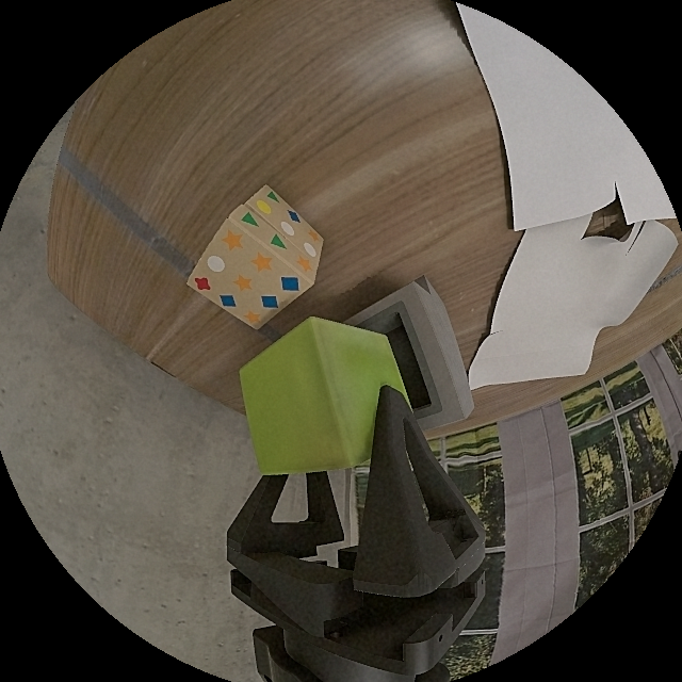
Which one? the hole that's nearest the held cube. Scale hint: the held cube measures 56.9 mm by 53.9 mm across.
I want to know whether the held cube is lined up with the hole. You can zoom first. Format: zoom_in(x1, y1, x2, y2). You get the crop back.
zoom_in(220, 240, 510, 530)
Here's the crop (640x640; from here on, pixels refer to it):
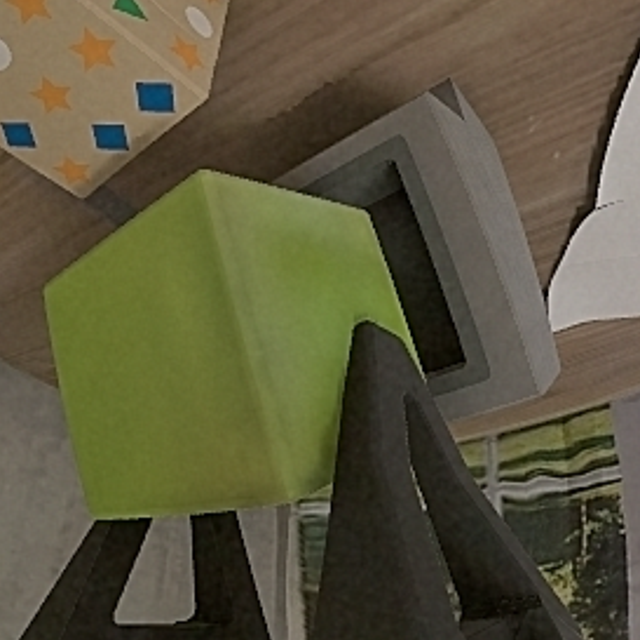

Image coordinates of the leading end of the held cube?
[310, 350]

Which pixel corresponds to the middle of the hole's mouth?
[335, 298]

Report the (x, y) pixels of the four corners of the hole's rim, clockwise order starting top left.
[231, 243], [392, 156], [468, 366], [281, 420]

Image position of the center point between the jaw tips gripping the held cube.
[268, 372]

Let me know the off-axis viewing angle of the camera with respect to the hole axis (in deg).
30.8 degrees

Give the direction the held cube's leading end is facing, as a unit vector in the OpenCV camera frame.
[0.62, 0.10, 0.78]

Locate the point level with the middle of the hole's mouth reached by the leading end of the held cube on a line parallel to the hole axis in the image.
[333, 345]

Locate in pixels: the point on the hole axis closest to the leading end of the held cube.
[312, 300]

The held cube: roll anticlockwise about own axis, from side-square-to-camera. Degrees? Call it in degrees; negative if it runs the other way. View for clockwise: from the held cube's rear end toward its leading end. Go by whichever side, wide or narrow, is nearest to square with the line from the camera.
10.1

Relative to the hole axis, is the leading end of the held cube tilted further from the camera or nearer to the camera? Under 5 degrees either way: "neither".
neither

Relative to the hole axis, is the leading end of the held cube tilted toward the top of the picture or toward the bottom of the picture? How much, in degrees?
Down, 1.8 degrees

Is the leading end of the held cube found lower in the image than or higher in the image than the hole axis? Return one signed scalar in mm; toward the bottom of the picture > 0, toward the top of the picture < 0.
13

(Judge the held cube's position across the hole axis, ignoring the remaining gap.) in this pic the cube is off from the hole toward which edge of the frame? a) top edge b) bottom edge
b

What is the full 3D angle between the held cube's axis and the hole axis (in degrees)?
1.8 degrees
